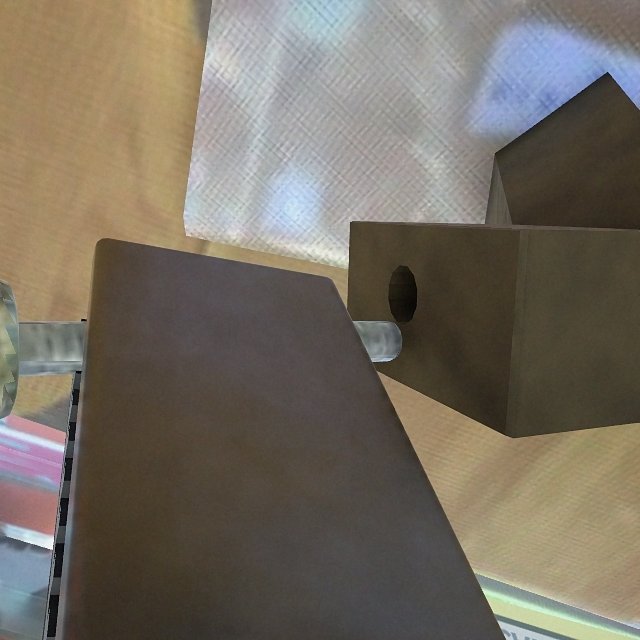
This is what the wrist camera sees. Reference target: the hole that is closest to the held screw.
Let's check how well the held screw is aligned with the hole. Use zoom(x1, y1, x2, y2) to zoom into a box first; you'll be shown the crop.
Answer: zoom(270, 190, 550, 470)
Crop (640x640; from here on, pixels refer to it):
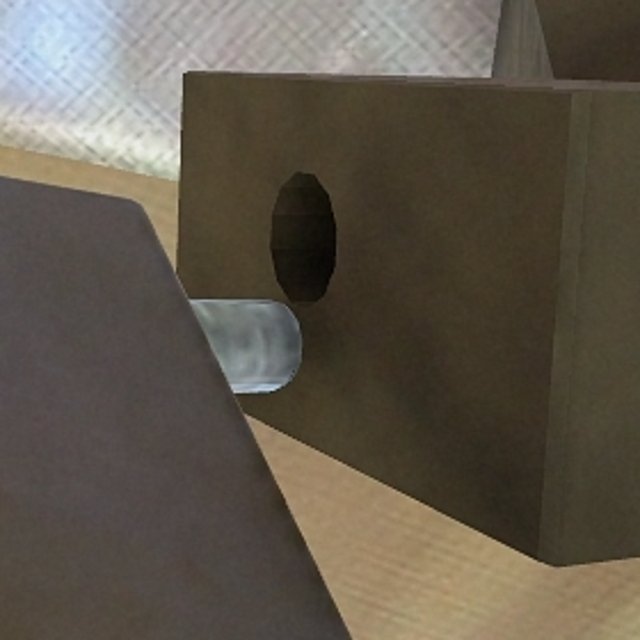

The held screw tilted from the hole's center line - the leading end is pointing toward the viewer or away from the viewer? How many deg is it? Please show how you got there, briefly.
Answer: Leading end at (278, 344)
10 mm back along its center line: (116, 347)
If it were straight, that would be at (100, 354)
The difference has a component of 12.8 px toward the viewer
At about 7.52 px/mm, that's 12.8 / 7.52 = 1.7 mm
Its tail end leans asin(1.7 / 10) = 10° that way, so its leading end points away from the viewer
So: Away, 10 deg

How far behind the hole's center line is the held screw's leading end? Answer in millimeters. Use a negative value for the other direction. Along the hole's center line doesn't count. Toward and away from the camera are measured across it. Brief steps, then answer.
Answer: Leading end at (278, 344), hole at (302, 239)
Gap along the axis ≈ 1.8 mm
Pushed straight in, it lands at (309, 343)
Its miss has a component of 3.0 px toward the viewer
Scale that way ≈ 9.31 px/mm
Offset = 3.0 / 9.31 = 0.3 mm
So: -0.3
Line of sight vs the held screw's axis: 52 deg
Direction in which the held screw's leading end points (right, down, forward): [0.85, 0.00, 0.53]
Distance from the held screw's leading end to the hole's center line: 5.5 mm
